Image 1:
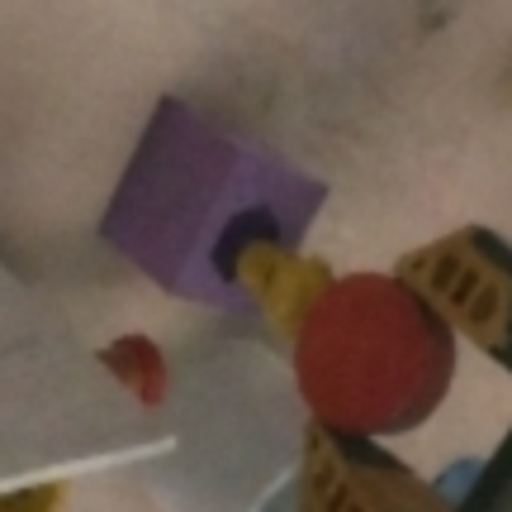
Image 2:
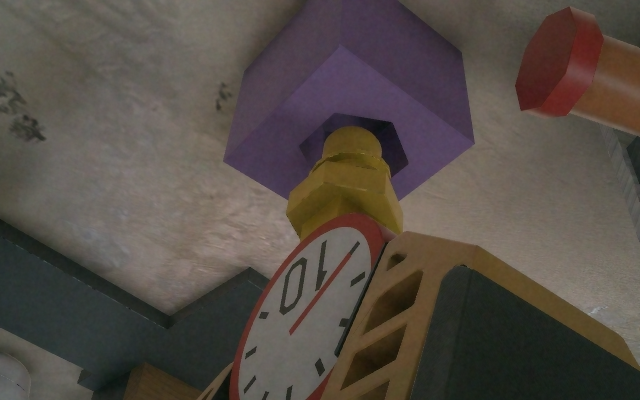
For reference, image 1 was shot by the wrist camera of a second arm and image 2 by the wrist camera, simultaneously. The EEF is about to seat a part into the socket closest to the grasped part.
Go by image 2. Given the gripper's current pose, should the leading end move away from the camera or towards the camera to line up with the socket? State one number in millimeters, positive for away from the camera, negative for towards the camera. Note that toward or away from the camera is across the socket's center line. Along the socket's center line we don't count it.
5
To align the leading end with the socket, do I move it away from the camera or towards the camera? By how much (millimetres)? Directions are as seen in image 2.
Away, 5 mm
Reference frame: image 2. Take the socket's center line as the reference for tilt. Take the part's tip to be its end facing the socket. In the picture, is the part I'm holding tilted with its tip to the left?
No
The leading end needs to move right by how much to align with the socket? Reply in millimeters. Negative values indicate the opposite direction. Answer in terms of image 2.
0
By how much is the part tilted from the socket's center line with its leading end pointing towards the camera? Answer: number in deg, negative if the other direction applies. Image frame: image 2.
-1
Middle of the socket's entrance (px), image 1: (246, 244)
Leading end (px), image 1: (251, 259)
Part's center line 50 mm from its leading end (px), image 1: (353, 339)
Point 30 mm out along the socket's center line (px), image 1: (303, 290)
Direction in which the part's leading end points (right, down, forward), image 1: [-0.64, -0.61, 0.47]
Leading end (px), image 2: (353, 145)
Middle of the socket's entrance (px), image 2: (354, 154)
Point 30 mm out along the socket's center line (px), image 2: (350, 238)
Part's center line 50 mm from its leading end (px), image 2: (336, 297)
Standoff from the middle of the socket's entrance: 2 mm
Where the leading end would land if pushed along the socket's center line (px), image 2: (353, 140)
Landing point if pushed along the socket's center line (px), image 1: (247, 256)
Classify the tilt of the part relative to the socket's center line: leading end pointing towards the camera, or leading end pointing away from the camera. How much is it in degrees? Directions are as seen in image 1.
Towards, 3 deg
